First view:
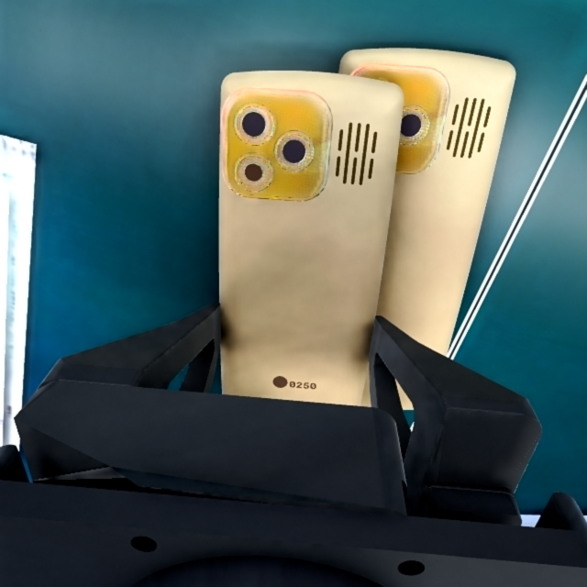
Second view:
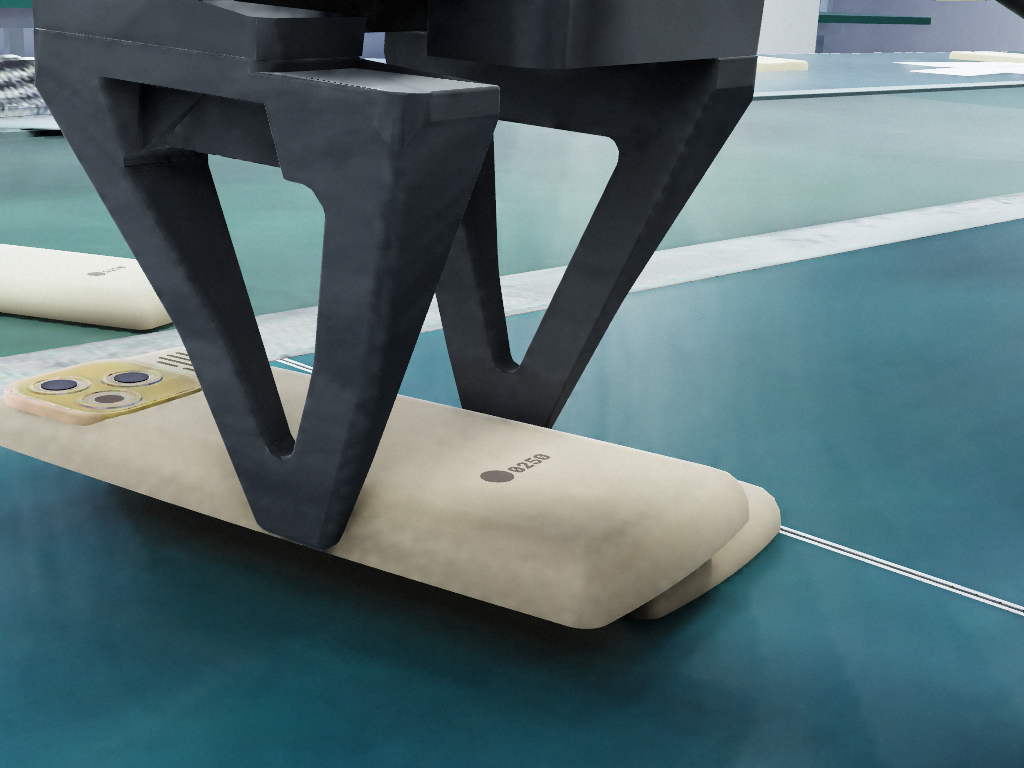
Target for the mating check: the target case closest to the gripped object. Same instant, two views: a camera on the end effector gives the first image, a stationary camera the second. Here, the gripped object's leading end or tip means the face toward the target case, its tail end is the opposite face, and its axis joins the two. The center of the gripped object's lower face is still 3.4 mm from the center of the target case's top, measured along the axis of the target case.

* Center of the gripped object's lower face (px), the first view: (298, 286)
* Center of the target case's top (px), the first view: (395, 269)
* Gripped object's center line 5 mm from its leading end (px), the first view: (298, 293)
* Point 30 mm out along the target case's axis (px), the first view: (410, 314)
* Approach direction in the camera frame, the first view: [0.04, -0.49, 0.87]
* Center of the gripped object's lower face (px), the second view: (342, 475)
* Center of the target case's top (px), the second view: (418, 439)
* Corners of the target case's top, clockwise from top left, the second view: (102, 404), (254, 359), (765, 477), (654, 553)
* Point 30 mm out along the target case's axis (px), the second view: (422, 290)
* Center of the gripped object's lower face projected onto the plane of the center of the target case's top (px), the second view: (342, 493)
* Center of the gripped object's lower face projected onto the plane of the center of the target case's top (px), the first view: (299, 282)
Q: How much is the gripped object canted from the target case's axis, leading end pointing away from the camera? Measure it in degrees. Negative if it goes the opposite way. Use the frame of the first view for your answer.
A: 1
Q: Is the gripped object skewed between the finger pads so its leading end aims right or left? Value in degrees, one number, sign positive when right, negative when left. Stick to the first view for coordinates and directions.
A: 0
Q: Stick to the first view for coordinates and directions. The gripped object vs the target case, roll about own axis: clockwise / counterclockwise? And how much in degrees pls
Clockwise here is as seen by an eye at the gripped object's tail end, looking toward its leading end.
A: 1° clockwise
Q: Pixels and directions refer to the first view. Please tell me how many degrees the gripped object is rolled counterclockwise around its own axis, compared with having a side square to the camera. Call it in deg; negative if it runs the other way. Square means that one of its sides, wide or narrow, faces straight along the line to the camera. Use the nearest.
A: 2
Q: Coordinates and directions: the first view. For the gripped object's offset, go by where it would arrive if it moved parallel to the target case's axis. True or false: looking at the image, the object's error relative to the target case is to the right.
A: False
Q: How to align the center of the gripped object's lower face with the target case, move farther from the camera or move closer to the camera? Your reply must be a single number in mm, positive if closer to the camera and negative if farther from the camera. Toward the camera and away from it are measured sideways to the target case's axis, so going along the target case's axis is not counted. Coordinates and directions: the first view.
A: 0.5
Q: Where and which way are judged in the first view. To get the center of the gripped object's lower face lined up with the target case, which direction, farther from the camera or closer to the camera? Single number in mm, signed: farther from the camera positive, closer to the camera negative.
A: -0.5
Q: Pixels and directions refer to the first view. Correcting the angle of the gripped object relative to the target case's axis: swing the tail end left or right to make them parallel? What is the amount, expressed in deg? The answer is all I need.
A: 1° right
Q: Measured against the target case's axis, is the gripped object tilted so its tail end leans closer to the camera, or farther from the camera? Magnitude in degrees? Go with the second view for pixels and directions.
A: 0°
